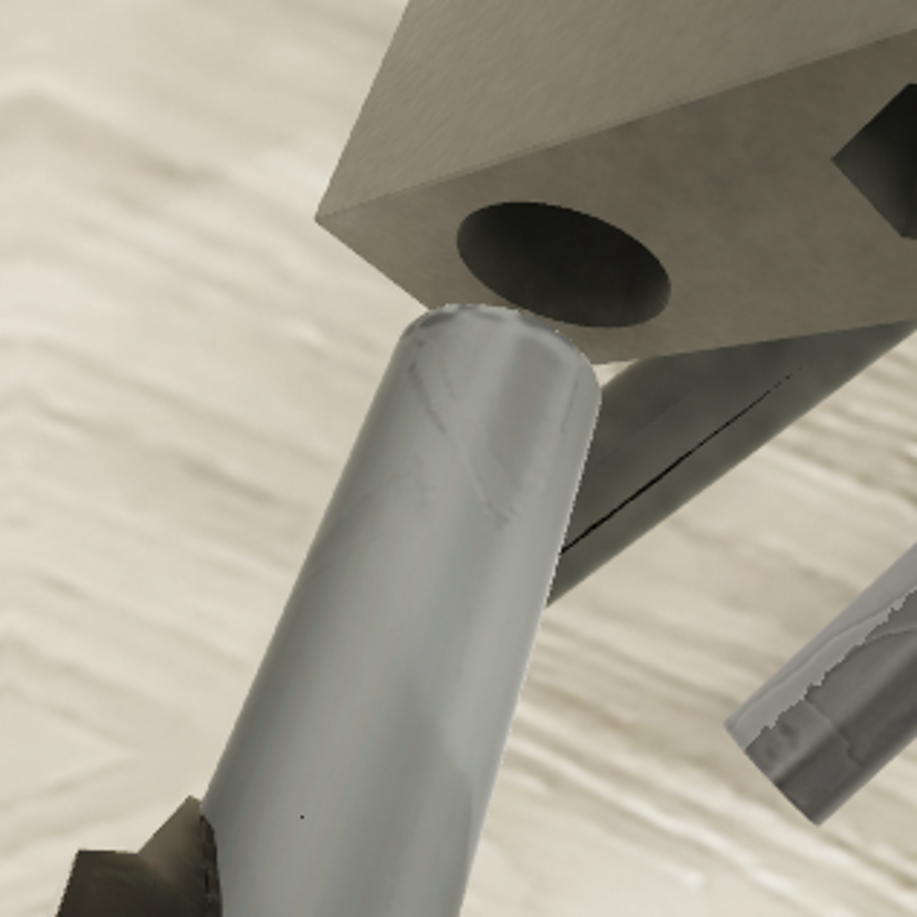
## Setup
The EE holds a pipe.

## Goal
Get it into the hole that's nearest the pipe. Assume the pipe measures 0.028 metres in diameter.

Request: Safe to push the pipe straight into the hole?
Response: Not yet. Swing the pipe's rear end 16 degrees to the far side, pivoting on its leading end. Shift the pipe 3.3 mm right and 6.1 mm to the near side. Then push it straight in.
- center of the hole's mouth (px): (561, 268)
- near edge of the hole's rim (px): (582, 212)
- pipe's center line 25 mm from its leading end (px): (444, 528)
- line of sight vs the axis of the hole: 60 degrees
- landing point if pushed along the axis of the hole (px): (530, 281)
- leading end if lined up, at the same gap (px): (527, 368)
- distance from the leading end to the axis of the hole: 6.9 mm
